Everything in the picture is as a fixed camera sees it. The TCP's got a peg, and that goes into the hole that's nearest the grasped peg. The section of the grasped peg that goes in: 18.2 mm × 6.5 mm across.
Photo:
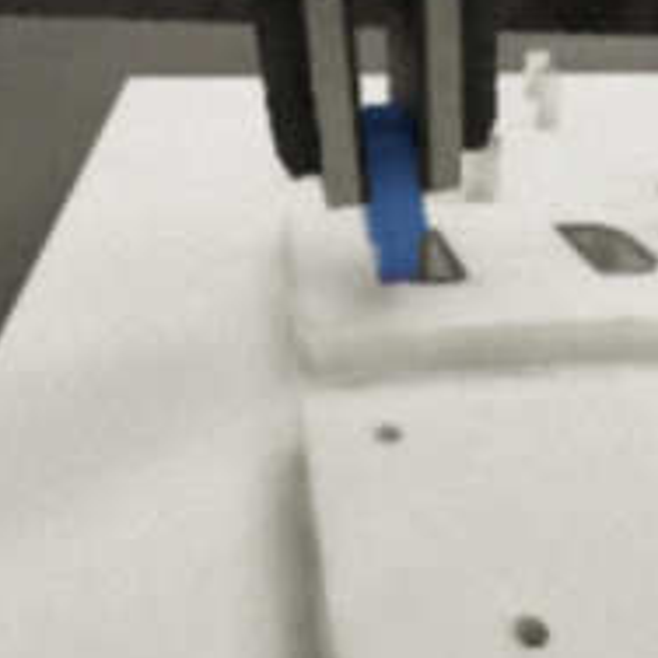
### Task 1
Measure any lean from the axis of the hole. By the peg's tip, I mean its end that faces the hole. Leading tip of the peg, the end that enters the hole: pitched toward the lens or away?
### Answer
Away
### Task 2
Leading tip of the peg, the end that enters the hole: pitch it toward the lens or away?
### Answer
Toward the lens
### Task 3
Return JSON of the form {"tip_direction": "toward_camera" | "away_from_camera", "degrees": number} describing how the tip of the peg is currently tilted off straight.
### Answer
{"tip_direction": "away_from_camera", "degrees": 15}
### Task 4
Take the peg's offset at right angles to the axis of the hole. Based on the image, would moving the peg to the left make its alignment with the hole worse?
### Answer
Yes
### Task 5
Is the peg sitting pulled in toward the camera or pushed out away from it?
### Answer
Pulled in toward the camera, 10 mm.
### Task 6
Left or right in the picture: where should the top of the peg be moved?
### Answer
Right
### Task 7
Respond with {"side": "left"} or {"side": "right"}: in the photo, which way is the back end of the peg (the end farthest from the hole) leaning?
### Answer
{"side": "left"}
